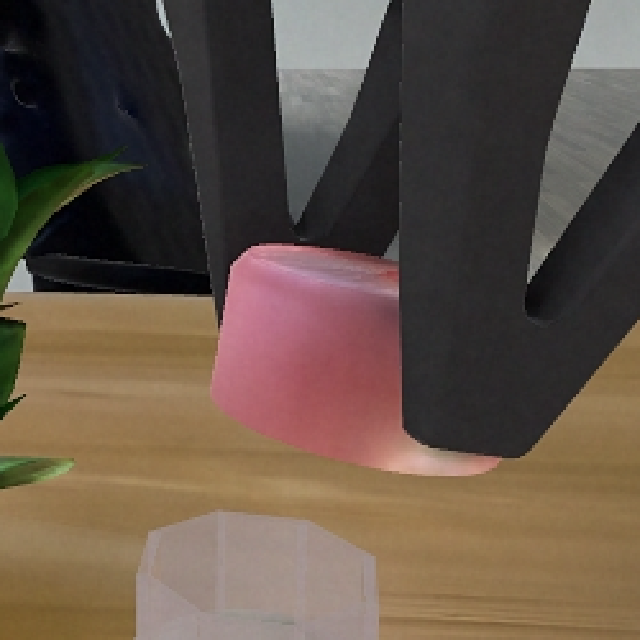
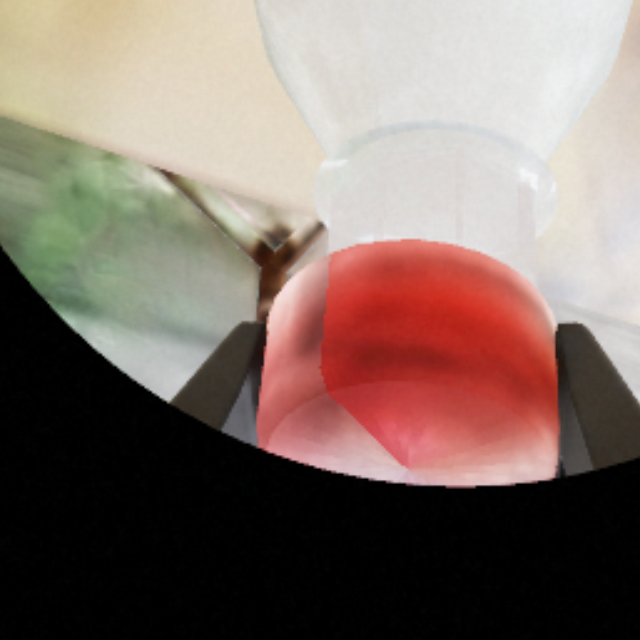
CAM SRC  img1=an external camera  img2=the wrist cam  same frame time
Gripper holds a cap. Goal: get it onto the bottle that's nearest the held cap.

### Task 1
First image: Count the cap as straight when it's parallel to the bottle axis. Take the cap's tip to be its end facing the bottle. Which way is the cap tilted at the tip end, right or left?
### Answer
Left

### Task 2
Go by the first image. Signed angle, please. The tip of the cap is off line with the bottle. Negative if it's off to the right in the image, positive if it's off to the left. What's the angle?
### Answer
8°

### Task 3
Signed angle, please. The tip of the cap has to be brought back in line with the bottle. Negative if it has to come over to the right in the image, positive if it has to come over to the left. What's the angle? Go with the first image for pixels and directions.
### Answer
-8°

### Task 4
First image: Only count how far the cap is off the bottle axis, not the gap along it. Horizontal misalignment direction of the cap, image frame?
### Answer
right

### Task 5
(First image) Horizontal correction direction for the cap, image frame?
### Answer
left

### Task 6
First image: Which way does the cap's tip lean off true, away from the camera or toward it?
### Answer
Toward

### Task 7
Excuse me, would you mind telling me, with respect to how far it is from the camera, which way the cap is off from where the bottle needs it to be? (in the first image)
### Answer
Too far from the camera

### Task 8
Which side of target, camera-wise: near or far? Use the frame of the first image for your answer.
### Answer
Far.

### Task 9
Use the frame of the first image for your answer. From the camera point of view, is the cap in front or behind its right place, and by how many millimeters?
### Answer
Behind, 10 mm
